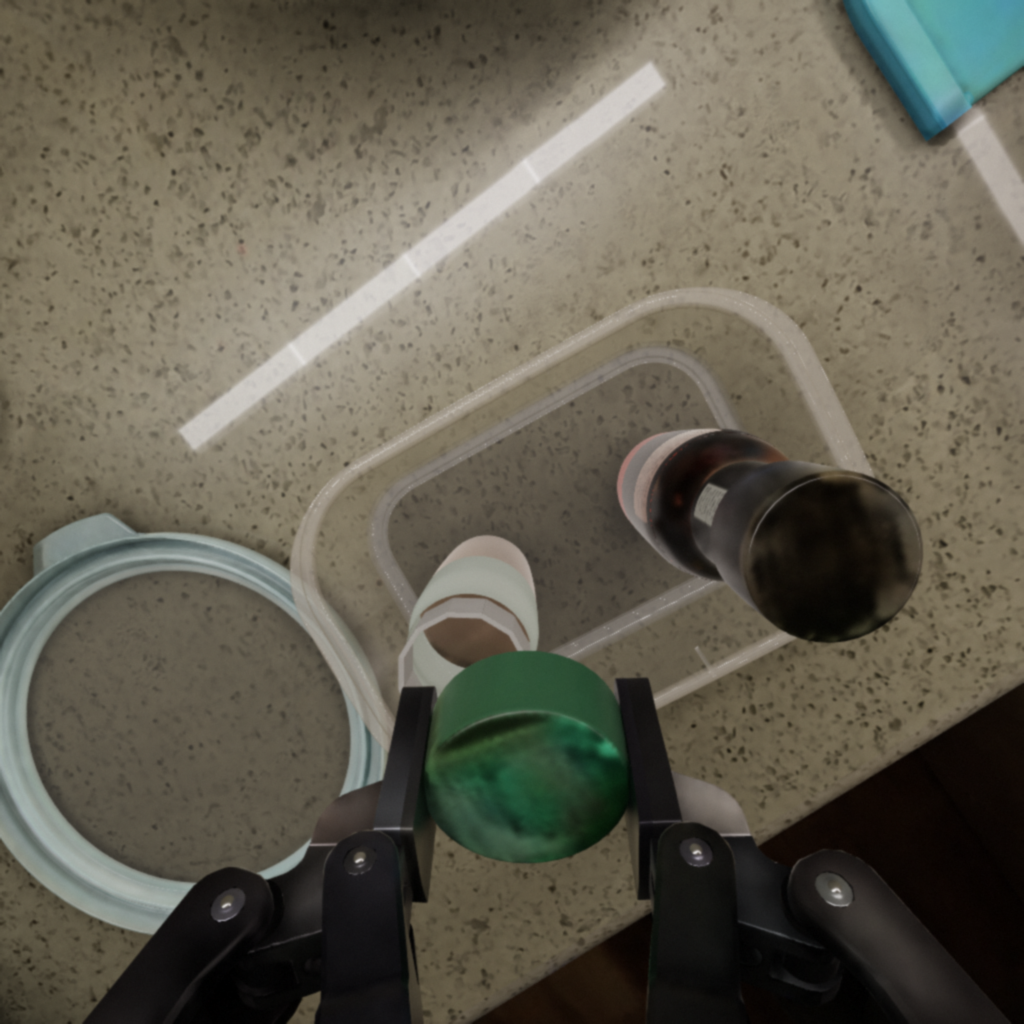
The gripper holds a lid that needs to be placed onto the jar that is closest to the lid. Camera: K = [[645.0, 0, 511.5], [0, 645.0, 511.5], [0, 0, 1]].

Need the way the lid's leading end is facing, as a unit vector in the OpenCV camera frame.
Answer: [0.02, -0.44, 0.90]
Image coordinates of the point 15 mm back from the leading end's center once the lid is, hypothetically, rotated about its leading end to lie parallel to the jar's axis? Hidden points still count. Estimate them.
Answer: (525, 763)
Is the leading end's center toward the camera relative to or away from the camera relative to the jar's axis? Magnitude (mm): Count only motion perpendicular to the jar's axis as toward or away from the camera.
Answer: Toward, 4.5 mm
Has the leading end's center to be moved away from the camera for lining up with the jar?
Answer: Yes
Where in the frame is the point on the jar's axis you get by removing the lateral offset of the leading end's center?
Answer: (447, 735)
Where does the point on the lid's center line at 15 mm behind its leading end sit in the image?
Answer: (526, 784)
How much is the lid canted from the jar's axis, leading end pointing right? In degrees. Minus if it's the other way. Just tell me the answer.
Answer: -3
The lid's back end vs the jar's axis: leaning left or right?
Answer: Right
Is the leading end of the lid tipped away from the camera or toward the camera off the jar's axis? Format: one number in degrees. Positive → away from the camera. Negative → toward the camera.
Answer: -18
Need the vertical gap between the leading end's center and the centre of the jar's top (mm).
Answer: 33.1 mm
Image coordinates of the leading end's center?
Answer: (526, 727)
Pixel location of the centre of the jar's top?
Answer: (463, 676)
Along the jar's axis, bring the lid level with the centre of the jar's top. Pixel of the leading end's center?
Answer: (527, 669)
